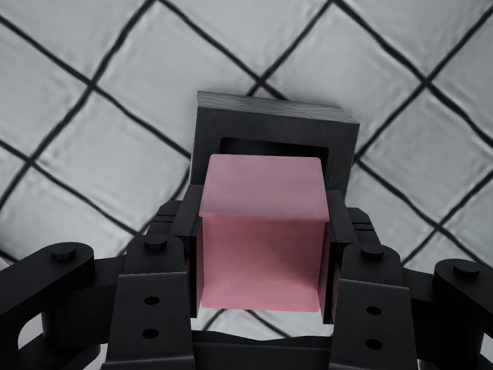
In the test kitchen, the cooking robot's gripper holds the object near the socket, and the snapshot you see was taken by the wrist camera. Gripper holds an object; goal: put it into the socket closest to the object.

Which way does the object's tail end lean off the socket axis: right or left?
left

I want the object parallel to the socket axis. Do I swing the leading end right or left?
left

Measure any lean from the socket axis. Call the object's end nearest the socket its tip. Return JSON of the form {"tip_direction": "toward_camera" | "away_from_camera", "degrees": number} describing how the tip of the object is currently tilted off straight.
{"tip_direction": "toward_camera", "degrees": 8}

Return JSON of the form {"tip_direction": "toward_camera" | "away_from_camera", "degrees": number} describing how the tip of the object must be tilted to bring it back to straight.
{"tip_direction": "away_from_camera", "degrees": 8}

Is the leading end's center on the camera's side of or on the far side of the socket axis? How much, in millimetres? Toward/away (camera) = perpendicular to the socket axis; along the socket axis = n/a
3.0 mm to the camera's side

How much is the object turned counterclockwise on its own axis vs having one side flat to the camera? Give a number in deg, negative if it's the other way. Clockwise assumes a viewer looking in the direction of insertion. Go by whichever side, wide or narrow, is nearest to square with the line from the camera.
-1

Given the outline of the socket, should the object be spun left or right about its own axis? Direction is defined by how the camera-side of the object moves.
right

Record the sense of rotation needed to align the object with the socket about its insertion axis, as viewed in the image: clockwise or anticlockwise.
clockwise
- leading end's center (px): (263, 199)
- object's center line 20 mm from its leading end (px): (262, 237)
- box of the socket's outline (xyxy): [209, 136, 329, 243]
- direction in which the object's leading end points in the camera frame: [0.04, -0.51, 0.86]
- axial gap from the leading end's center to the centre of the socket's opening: 11.6 mm
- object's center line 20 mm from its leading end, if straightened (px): (271, 226)
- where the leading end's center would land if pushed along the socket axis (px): (259, 186)
